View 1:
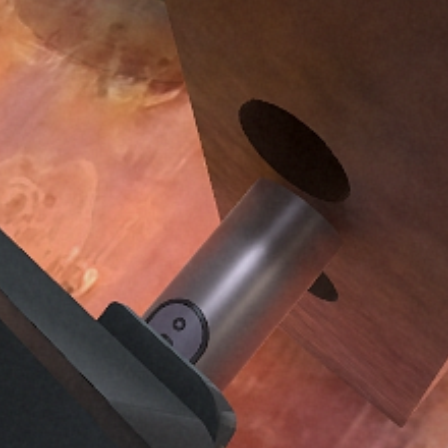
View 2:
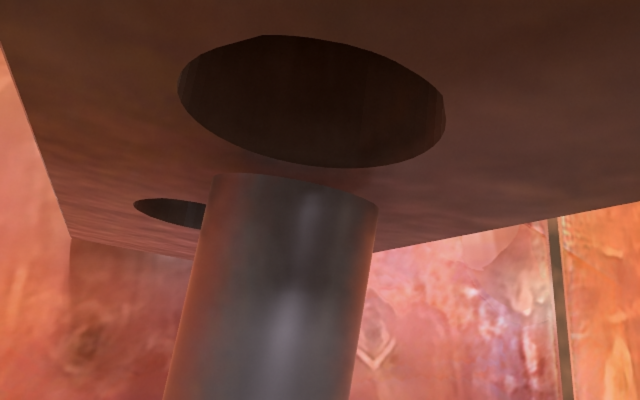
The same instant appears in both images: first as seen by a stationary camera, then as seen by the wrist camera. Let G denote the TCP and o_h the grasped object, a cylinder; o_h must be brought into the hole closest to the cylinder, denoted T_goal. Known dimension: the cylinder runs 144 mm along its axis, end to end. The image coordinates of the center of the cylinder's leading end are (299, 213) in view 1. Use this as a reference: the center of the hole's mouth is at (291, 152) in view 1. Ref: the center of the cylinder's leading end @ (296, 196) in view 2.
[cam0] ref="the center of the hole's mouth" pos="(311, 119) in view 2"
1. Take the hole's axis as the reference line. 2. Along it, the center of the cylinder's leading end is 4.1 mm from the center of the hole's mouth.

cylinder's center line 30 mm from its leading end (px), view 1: (208, 321)
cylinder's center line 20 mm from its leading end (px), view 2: (266, 348)
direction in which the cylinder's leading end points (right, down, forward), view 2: [0.18, -0.97, 0.17]
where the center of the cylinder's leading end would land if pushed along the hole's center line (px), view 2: (300, 168)
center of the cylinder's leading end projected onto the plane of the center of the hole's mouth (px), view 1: (311, 199)
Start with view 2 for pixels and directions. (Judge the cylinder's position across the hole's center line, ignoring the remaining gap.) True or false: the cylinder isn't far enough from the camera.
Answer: False
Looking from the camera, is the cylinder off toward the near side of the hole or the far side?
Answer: Far side
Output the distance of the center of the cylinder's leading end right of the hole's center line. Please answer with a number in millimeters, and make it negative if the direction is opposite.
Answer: 0
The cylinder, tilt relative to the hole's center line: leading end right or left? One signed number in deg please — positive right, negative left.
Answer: 2
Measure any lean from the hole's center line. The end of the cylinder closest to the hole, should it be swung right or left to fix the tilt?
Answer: It should be swung left.
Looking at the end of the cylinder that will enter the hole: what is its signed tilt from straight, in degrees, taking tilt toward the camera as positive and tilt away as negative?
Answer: 6°
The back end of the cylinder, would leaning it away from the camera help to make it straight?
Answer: No
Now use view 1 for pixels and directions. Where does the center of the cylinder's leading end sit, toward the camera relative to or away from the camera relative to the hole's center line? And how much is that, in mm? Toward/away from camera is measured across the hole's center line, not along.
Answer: away, 13 mm
